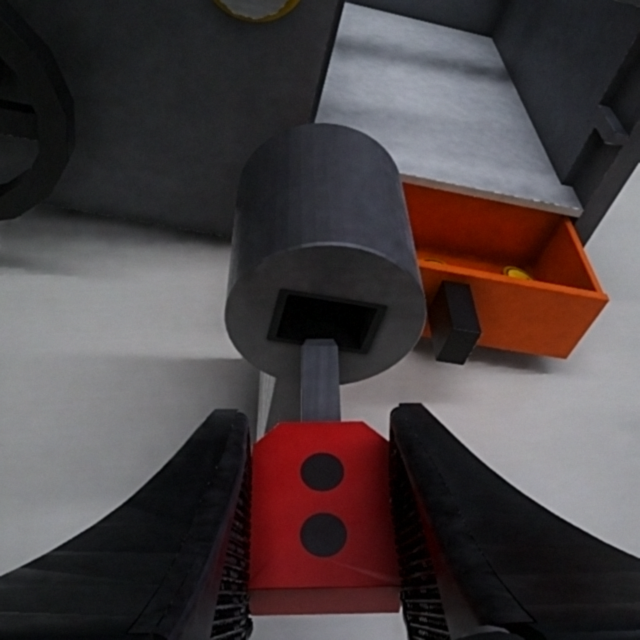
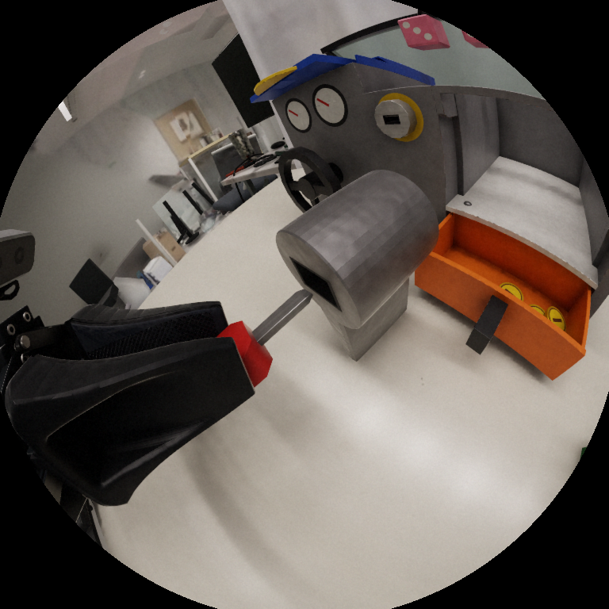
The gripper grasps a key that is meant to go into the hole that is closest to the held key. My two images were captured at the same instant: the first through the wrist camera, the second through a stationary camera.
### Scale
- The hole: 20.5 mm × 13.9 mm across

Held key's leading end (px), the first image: (319, 340)
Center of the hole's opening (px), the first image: (325, 323)
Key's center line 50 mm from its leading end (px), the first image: (323, 555)
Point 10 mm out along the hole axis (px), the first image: (327, 355)
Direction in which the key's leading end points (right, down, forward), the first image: [-0.02, -0.73, 0.68]
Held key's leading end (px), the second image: (308, 291)
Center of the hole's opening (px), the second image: (314, 283)
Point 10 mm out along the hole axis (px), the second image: (294, 300)
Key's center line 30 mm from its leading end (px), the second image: (248, 346)
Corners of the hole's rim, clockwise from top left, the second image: (292, 260), (326, 282), (338, 307), (305, 284)
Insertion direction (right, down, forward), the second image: [0.75, -0.65, 0.16]
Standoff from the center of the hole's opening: 3.4 mm
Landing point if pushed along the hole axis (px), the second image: (315, 286)
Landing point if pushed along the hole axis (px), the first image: (319, 329)
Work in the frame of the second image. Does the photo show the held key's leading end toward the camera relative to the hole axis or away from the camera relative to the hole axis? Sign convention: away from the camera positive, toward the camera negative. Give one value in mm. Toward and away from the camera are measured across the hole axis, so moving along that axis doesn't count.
2.3
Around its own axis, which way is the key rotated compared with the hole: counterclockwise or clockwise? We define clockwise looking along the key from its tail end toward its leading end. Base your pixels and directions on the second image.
Counterclockwise
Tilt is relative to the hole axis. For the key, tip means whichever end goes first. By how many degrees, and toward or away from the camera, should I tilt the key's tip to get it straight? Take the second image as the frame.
2 degrees, away from the camera.
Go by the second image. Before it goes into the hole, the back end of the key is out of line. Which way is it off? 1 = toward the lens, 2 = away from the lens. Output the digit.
2
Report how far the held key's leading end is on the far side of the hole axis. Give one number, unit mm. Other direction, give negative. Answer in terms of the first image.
2.0
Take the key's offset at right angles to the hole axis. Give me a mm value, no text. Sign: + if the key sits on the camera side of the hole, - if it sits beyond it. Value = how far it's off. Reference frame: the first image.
-2.0
